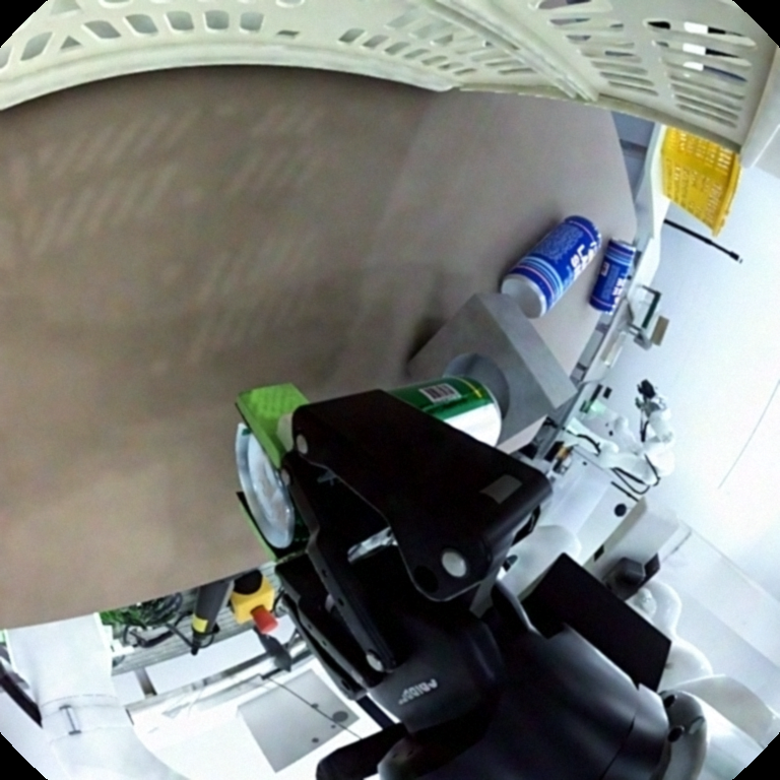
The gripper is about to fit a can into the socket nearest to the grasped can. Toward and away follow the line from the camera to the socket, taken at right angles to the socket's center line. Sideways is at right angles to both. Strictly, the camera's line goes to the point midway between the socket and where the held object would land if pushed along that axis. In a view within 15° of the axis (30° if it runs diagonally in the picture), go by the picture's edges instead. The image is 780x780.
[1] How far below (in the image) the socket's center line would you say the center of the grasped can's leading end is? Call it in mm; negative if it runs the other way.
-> 12.4

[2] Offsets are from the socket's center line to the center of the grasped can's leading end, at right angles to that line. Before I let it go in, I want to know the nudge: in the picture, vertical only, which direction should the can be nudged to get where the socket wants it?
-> Up

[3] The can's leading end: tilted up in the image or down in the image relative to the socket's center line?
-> Down

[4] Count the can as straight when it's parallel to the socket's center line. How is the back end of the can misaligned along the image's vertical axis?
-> Tilted up

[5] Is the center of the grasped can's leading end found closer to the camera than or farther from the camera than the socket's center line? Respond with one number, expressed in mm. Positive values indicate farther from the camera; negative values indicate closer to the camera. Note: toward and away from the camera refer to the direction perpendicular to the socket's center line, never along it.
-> -11.9

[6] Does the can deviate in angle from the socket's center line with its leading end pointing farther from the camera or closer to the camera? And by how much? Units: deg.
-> 2° closer

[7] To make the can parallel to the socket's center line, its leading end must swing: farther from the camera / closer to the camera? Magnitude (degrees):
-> 2° farther

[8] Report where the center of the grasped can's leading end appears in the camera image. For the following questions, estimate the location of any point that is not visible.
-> [468, 416]

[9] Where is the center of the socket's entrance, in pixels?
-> [473, 393]

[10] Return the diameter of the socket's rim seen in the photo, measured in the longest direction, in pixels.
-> 81

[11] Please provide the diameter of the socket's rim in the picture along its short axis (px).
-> 66

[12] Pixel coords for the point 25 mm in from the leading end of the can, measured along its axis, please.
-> [442, 425]

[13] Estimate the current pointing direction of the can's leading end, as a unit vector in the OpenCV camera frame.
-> [0.75, -0.16, 0.64]

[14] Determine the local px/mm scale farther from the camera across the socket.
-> 1.2

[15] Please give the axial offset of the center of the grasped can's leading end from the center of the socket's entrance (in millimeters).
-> 31.8

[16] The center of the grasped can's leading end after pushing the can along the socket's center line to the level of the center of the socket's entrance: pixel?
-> [493, 404]
